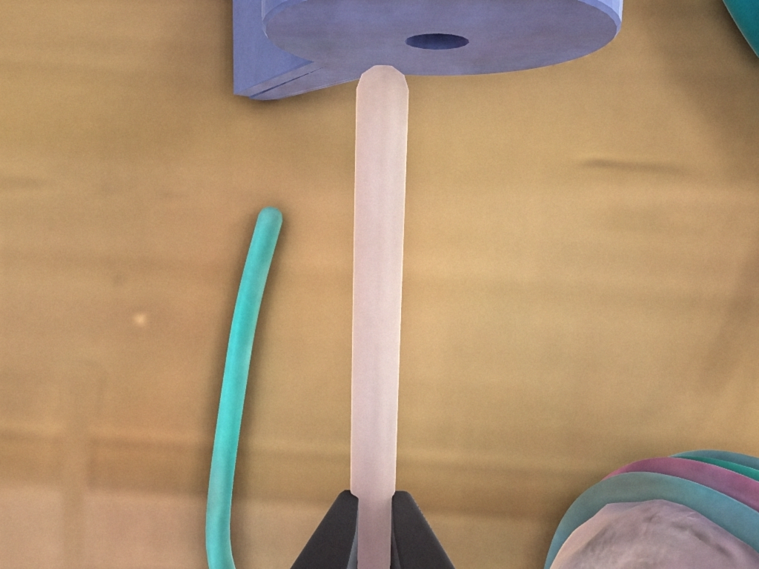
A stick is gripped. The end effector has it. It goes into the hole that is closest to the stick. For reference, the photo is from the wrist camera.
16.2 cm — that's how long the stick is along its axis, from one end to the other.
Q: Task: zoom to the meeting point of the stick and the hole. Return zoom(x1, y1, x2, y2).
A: zoom(190, 0, 540, 350)
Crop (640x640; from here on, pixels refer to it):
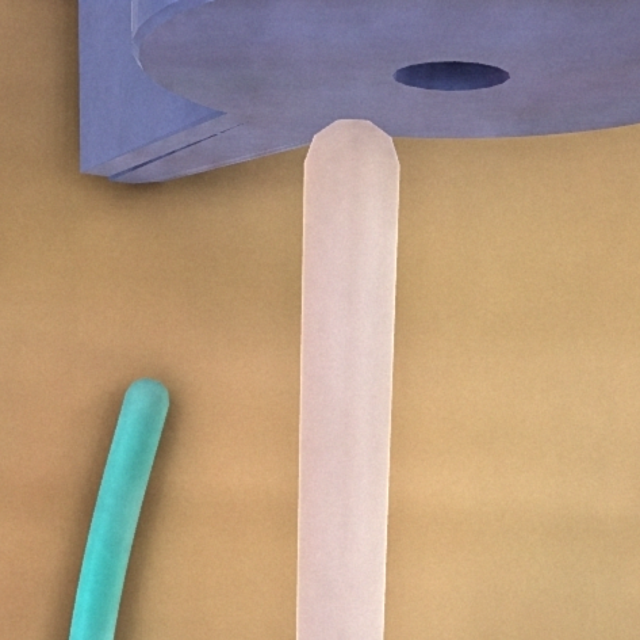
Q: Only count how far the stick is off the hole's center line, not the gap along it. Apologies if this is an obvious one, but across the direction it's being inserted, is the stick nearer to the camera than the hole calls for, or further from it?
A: nearer
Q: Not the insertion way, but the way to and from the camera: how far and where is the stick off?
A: 5.1 mm too close to the camera
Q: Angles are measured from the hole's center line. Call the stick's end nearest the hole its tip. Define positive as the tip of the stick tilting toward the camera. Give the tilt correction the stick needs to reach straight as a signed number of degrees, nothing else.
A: -6
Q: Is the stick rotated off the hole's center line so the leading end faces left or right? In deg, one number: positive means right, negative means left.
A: 0
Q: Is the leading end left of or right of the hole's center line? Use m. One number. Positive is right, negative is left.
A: -0.0079
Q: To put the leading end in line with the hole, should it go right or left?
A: Right
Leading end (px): (352, 120)
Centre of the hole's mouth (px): (451, 76)
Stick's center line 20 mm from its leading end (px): (348, 372)
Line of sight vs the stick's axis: 84°
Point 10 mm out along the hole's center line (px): (447, 200)
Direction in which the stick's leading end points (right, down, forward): [0.02, -0.97, -0.23]
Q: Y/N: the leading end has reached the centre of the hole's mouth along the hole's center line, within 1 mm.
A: No
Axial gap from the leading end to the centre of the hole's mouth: 0.0047 m
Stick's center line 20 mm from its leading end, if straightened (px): (347, 373)
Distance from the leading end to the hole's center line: 0.0094 m
